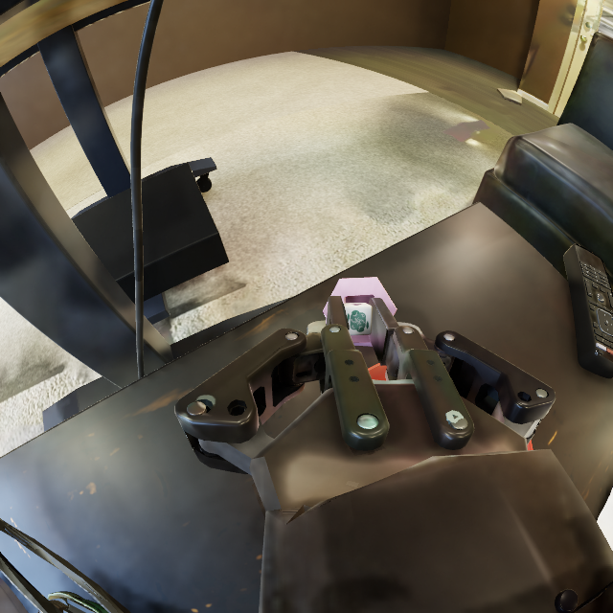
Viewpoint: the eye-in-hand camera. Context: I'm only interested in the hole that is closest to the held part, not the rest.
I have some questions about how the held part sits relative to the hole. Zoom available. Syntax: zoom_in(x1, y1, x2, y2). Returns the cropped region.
zoom_in(310, 270, 410, 370)
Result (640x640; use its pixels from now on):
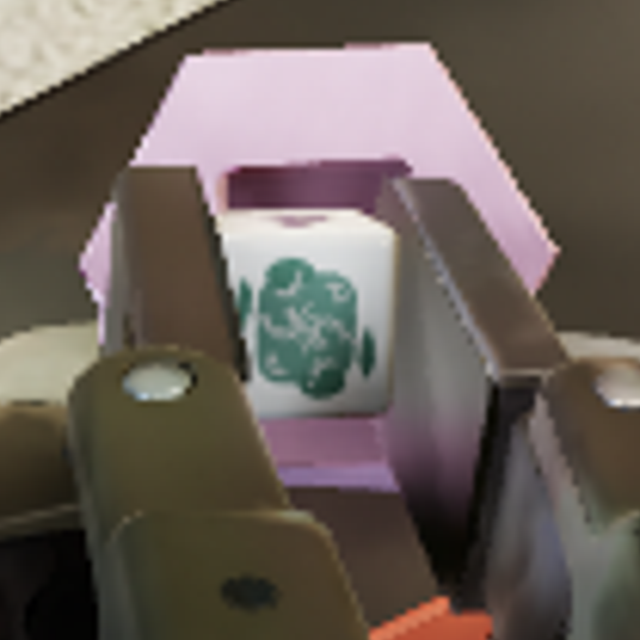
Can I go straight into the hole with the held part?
Not yet. Tilt the held part's back end 13° left and 6° up in the image, pivoting on its leading end. Twist it 3° counterclockwise, as seen from its back end. Move the held part 4 mm right and 3 mm up in the image. Then push it straight in.
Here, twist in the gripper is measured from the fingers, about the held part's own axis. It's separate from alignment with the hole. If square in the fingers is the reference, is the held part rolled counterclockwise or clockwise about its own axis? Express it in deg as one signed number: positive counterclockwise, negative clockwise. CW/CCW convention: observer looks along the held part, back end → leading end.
2
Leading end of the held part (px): (272, 297)
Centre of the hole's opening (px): (315, 259)
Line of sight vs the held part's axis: 13°
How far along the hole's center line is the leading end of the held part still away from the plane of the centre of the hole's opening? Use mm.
Can't tell exactly from nearly end-on: about 0 to 19 mm. A side view would help.
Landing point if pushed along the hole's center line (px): (276, 294)
